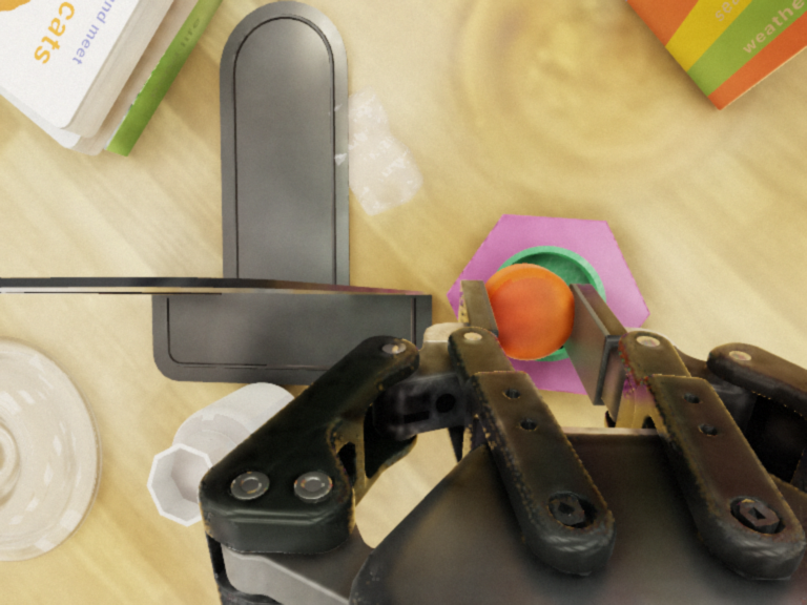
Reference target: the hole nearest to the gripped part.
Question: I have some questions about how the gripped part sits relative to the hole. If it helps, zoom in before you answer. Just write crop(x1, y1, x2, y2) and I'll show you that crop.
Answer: crop(380, 160, 680, 460)
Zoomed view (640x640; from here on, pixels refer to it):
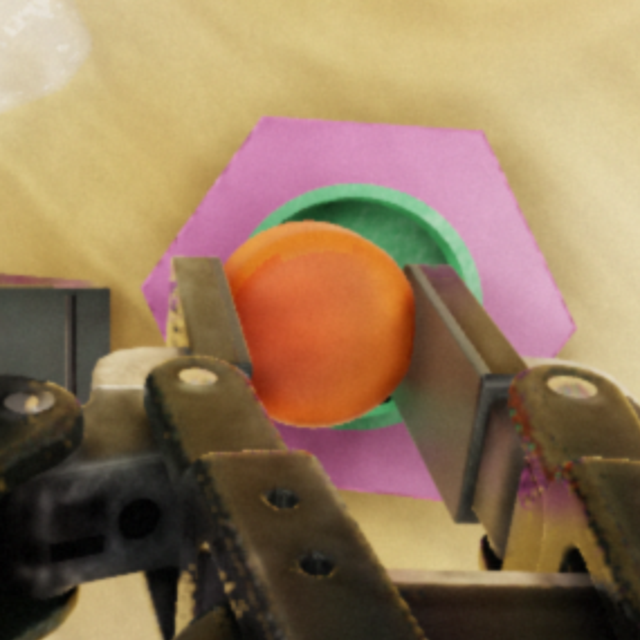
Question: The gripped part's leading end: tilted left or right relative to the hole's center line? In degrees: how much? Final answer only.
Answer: 10° left
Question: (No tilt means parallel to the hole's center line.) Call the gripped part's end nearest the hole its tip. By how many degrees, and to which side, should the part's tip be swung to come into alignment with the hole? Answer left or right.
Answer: 10 degrees, right
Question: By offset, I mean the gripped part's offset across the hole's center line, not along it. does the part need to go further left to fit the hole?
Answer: no
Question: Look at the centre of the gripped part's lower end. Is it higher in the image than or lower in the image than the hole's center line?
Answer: lower
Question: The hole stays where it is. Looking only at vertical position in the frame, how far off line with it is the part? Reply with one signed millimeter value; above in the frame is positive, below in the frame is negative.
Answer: -1 mm
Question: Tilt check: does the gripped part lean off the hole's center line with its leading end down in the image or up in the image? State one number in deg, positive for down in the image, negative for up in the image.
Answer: -10
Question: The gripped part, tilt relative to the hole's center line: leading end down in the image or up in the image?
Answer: up
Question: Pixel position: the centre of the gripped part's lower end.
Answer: (301, 315)
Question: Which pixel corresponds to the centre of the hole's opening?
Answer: (352, 307)
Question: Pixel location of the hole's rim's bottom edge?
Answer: (351, 417)
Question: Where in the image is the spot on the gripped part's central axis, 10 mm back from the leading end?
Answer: (317, 330)
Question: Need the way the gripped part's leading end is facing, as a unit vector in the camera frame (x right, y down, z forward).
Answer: [0.00, -0.22, 0.98]
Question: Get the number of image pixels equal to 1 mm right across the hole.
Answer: 6.5
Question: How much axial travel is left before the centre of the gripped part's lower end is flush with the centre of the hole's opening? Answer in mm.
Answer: Unclear from nearly end-on: about 0 to 15 mm. A side view would settle it.
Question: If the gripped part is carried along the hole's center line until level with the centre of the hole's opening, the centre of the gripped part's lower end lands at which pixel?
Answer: (299, 313)
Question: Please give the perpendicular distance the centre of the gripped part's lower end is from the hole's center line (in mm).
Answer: 8
